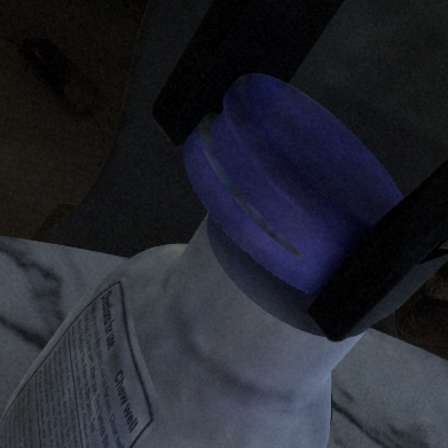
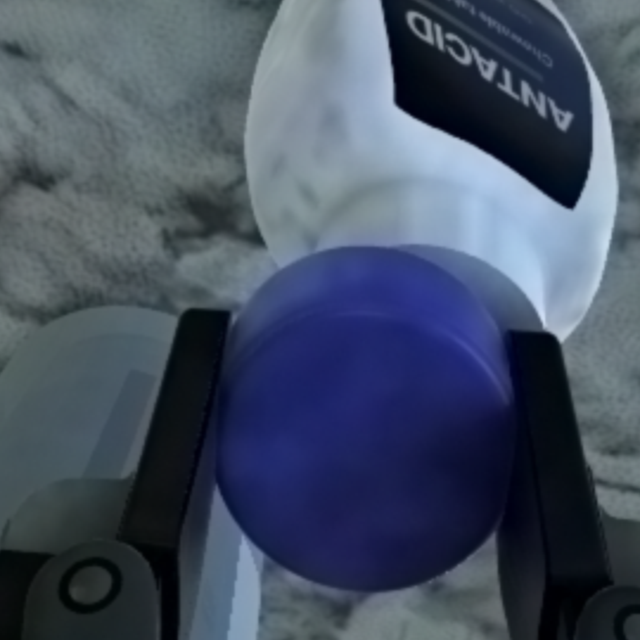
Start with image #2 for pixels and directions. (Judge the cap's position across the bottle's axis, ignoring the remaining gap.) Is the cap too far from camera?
Yes
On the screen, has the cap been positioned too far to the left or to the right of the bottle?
It has been positioned too far to the left.
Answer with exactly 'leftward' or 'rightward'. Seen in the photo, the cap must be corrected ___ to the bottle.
rightward
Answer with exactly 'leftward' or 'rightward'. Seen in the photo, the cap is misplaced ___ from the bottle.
leftward
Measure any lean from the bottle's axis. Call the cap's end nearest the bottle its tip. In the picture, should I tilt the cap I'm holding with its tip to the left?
No
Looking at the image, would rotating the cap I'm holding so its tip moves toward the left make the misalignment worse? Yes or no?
Yes
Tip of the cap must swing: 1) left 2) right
2
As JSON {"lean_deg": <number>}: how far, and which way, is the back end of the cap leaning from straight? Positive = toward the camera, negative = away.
{"lean_deg": 10}
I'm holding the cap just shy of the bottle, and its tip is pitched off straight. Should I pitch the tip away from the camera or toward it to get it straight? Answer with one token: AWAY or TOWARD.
TOWARD
